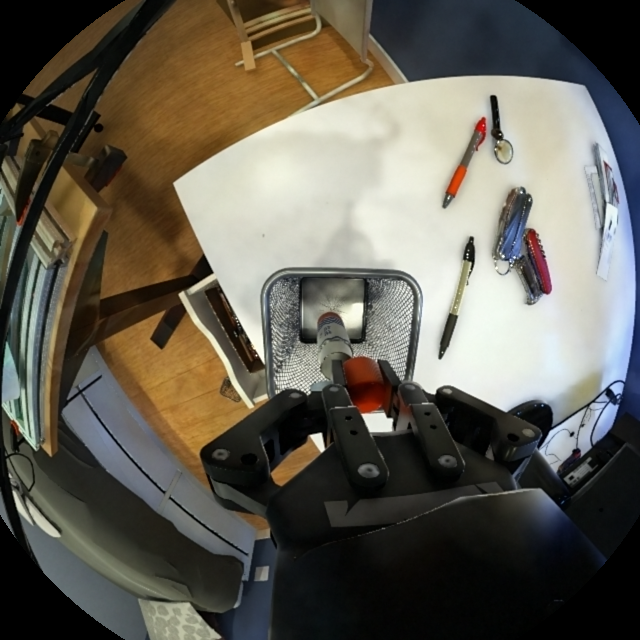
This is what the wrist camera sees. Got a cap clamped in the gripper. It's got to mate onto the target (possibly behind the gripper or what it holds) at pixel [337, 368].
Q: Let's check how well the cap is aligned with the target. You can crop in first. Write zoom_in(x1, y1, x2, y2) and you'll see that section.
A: zoom_in(290, 310, 410, 430)
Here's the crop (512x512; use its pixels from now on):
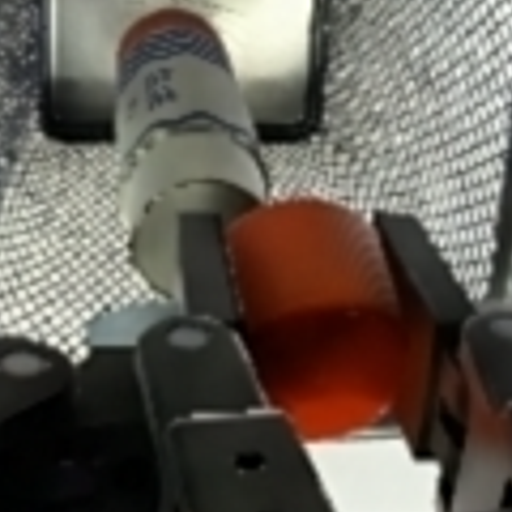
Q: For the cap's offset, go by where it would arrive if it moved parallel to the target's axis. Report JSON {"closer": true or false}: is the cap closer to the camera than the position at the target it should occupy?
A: {"closer": false}
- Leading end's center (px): (296, 270)
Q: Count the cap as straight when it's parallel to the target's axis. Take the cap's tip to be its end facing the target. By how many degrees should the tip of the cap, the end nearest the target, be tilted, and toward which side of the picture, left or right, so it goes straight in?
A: 3° to the left
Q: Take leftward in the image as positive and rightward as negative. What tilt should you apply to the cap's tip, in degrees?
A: 3°
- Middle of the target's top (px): (204, 247)
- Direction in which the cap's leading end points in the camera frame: [-0.01, -0.44, 0.90]
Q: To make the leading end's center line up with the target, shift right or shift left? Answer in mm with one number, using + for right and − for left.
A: -13.0
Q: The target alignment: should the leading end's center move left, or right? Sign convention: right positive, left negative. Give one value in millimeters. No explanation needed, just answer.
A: -13.0
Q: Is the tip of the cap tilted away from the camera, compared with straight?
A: No
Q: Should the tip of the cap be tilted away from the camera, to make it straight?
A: Yes
